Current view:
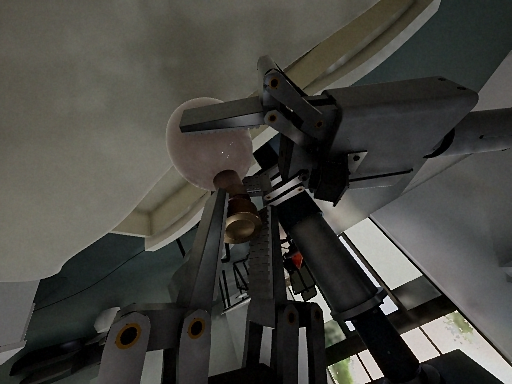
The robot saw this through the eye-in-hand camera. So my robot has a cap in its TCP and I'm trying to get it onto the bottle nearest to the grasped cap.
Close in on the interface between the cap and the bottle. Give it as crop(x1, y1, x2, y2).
crop(190, 170, 290, 270)
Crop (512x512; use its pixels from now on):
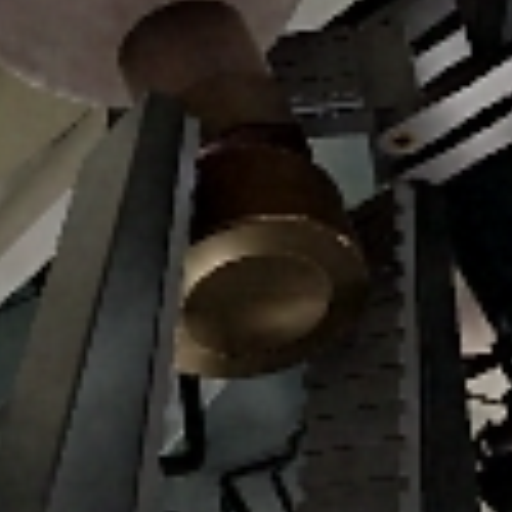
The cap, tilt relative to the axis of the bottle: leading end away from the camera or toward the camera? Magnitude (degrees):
17° away
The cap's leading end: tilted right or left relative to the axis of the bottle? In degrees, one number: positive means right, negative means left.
7
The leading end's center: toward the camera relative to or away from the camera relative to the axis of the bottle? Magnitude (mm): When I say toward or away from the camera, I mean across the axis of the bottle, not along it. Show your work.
Leading end at (240, 227), bottle at (239, 174)
Gap along the axis ≈ 9.3 mm
Pushed straight on, it lands at (219, 175)
Its miss has a component of 7.4 px toward the camera
Scale that way ≈ 3.79 px/mm
Offset = 7.4 / 3.79 = 2.0 mm
So: 2.0 mm toward
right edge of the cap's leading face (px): (341, 192)
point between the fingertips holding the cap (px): (263, 194)
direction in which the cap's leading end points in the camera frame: [-0.24, -0.58, 0.78]
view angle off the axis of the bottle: 57°
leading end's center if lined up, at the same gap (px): (261, 225)
